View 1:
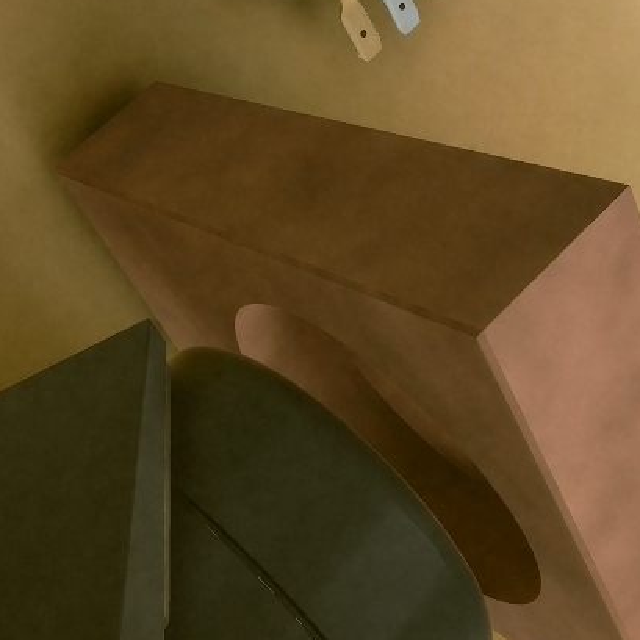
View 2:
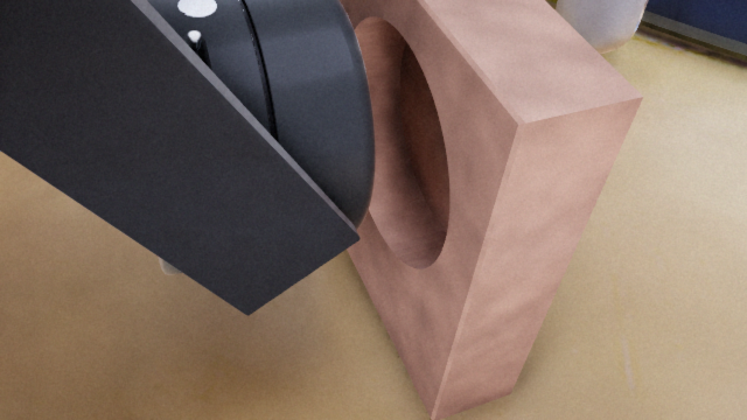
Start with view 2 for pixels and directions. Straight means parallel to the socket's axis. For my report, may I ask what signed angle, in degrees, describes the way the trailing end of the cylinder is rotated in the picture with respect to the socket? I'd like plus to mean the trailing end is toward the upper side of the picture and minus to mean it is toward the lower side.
+3°

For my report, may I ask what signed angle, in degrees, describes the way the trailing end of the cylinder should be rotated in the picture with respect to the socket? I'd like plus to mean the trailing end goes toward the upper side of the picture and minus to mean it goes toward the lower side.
-3°

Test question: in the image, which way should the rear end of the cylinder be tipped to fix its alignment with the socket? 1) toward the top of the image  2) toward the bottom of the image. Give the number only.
2

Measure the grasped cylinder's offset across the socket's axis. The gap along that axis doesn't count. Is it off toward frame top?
Yes

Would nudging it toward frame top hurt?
Yes

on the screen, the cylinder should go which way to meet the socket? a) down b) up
a
